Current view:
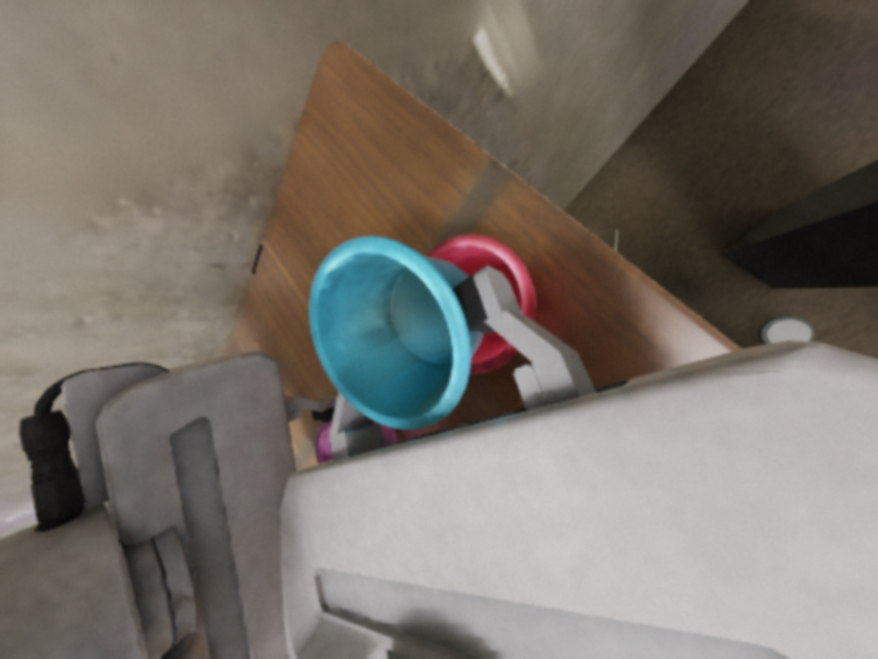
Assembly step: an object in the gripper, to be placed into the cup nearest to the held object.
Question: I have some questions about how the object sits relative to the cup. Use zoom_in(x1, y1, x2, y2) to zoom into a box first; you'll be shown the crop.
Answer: zoom_in(310, 230, 570, 490)
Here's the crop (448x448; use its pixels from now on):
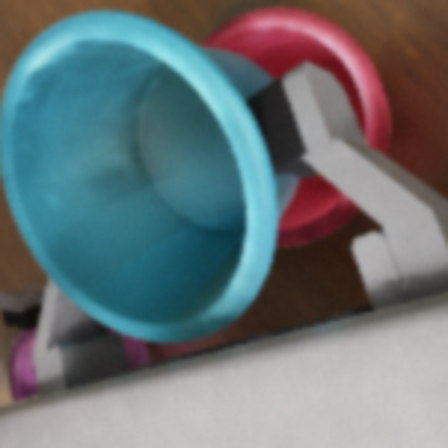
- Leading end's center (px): [214, 145]
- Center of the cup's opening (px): [262, 130]
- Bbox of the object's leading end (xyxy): [139, 48, 305, 232]
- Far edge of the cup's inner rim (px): [182, 140]
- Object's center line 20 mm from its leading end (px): [177, 162]
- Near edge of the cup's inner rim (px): [365, 118]
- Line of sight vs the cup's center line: 28 degrees
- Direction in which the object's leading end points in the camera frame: [0.47, -0.27, 0.84]
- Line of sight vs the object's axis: 32 degrees
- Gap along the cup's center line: 6 mm
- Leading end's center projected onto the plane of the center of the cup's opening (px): [225, 143]
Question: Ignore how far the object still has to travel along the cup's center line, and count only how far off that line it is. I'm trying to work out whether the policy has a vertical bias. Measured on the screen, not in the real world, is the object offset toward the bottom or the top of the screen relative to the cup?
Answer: Bottom
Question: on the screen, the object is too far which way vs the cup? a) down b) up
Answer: a
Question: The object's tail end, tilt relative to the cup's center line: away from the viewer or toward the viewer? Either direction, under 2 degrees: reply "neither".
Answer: Toward
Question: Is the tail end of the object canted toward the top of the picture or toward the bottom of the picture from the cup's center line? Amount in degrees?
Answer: 9 degrees down
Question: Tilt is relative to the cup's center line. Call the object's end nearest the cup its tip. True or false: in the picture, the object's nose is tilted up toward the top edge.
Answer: True
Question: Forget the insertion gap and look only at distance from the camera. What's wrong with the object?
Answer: Too far from the camera.
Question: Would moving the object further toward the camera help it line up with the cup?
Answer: Yes
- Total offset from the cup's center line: 14 mm
